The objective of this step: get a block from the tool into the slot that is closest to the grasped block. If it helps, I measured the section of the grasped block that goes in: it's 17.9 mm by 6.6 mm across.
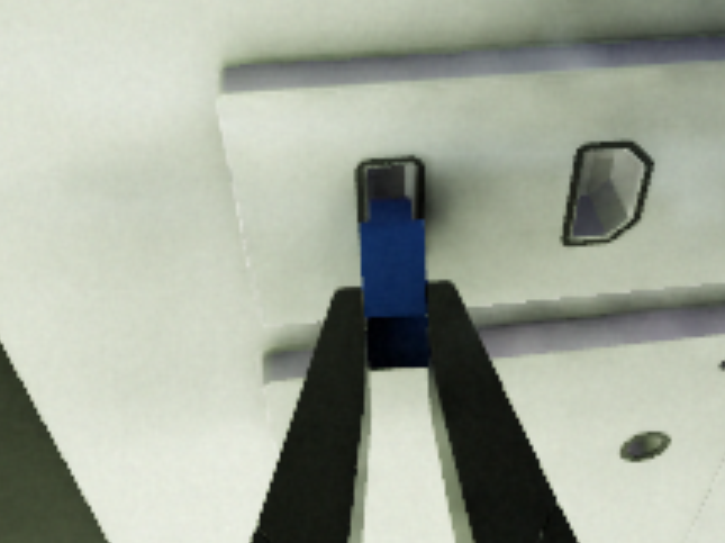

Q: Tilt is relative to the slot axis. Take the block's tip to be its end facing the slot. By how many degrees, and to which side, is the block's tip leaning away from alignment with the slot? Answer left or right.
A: 3.1 degrees, right

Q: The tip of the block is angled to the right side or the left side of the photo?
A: It is angled to the right side.

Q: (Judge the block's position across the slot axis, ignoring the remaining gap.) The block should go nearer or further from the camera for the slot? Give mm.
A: Nearer, 3.5 mm.

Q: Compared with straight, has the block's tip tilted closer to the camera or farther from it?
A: Farther from the camera.

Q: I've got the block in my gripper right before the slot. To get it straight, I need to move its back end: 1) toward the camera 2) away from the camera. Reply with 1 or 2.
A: 2

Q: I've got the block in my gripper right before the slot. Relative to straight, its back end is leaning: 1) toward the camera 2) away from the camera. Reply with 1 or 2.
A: 1
